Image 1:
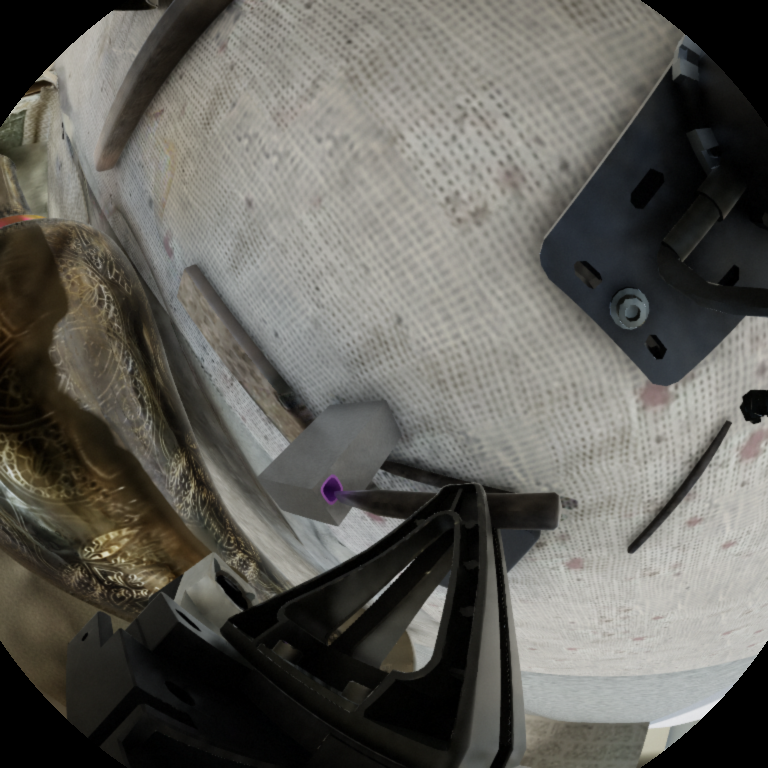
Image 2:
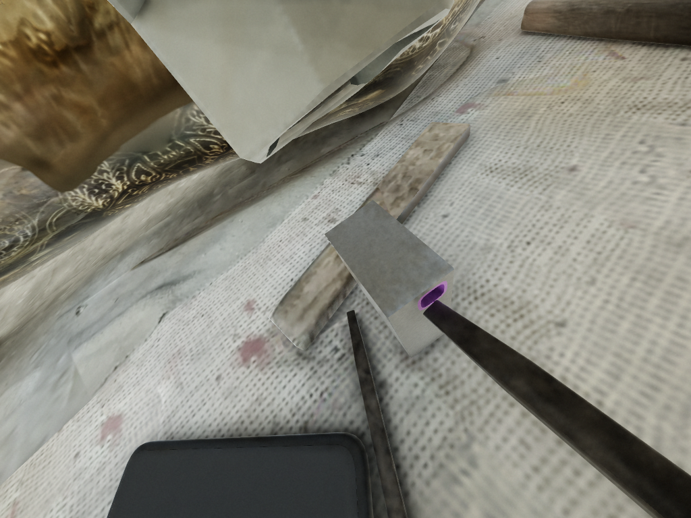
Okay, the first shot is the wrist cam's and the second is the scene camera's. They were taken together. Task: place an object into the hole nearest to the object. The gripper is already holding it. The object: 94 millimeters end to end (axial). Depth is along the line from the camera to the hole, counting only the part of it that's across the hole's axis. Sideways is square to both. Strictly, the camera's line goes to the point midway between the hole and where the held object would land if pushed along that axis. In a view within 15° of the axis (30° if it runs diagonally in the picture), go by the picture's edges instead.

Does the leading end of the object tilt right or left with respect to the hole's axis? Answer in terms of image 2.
Left

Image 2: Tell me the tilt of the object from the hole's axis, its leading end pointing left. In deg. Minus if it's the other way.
9

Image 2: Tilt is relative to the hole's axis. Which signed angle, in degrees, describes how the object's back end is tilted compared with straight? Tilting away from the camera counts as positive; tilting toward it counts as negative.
-3°

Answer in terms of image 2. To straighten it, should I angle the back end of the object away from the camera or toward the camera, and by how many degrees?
Away from the camera, 3 degrees
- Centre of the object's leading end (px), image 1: [338, 497]
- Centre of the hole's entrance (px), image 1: [332, 489]
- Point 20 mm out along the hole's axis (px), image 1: [366, 495]
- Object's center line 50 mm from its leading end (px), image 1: [427, 507]
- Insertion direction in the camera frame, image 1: [-0.80, 0.10, 0.58]
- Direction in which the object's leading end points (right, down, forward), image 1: [-0.70, 0.18, 0.69]
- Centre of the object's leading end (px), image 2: [430, 307]
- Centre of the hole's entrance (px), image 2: [432, 296]
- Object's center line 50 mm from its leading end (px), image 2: [663, 490]
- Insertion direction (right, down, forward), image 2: [-0.48, -0.63, 0.62]
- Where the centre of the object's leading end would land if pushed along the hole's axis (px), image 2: [424, 301]
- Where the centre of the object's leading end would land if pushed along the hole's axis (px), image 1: [334, 496]

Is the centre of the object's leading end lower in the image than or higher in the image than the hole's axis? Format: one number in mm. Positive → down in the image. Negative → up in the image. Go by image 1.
3

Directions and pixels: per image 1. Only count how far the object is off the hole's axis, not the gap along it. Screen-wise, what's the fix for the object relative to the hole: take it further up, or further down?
Take it further up on the screen.
